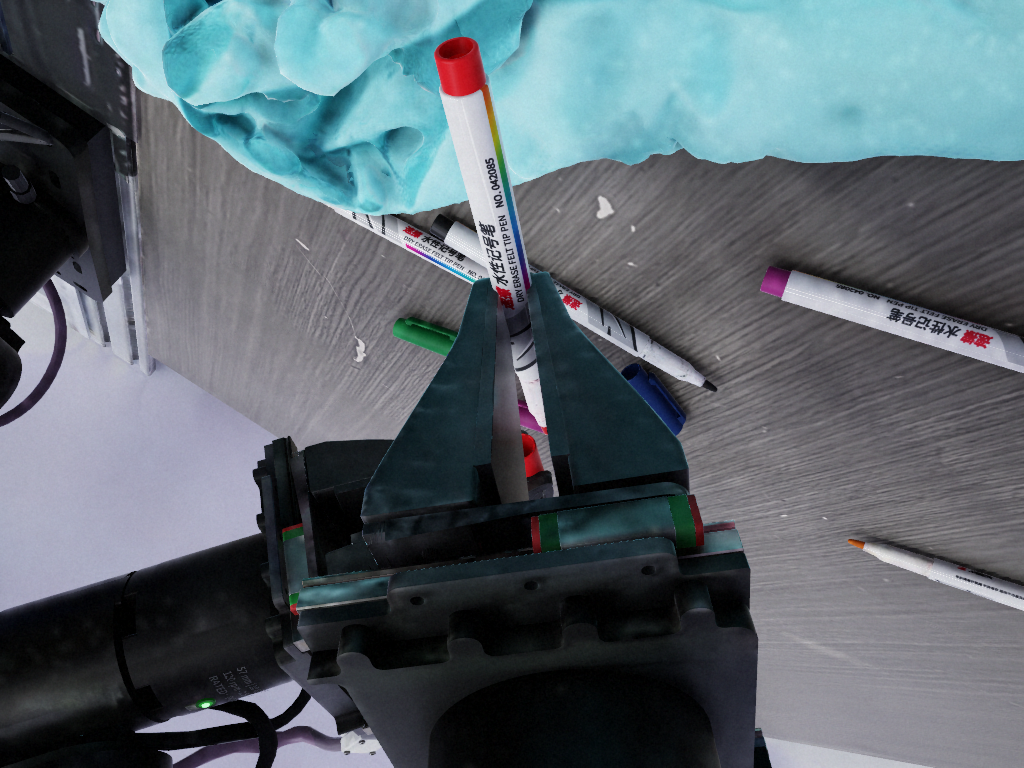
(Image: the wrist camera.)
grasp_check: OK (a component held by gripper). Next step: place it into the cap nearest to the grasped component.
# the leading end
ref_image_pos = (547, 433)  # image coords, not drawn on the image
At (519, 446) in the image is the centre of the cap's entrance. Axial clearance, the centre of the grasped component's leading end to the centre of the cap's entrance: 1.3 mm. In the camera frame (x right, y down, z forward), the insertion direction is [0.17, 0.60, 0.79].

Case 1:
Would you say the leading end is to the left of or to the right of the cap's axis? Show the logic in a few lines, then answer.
Leading end at (547, 433), cap at (519, 446)
Gap along the axis ≈ 1.3 mm
Pushed straight in, it lands at (548, 435)
Its miss has a component of 29.9 px right
Scale that way ≈ 3.01 px/mm
Offset = 29.9 / 3.01 = 9.9 mm
Answer: right

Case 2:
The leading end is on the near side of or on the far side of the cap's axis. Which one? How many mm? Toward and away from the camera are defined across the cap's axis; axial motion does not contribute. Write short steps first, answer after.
Leading end at (547, 433), cap at (519, 446)
Gap along the axis ≈ 1.3 mm
Pushed straight in, it lands at (548, 435)
Its miss has a component of 3.0 px to the far side
Scale that way ≈ 2.51 px/mm
Offset = 3.0 / 2.51 = 1.2 mm
Answer: far side, 1.2 mm

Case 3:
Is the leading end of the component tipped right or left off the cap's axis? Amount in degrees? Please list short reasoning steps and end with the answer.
Leading end at (547, 433)
50 mm back along its center line: (524, 337)
If it were straight, that would be at (524, 336)
The difference has a component of 0.1 px right
At about 3.58 px/mm, that's 0.1 / 3.58 = 0.0 mm
Its back end leans asin(0.0 / 50) = 0° that way
Answer: 0°

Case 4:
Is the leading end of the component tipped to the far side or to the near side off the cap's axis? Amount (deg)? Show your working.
If it were straight, the component would be seen about 34° from end-on
It's seen about 34° from end-on
Its back end leans 34 - 34 = 0°
Answer: 0°
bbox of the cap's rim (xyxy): [506, 434, 533, 457]
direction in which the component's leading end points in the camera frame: [0.16, 0.59, 0.79]
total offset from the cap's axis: 10.0 mm
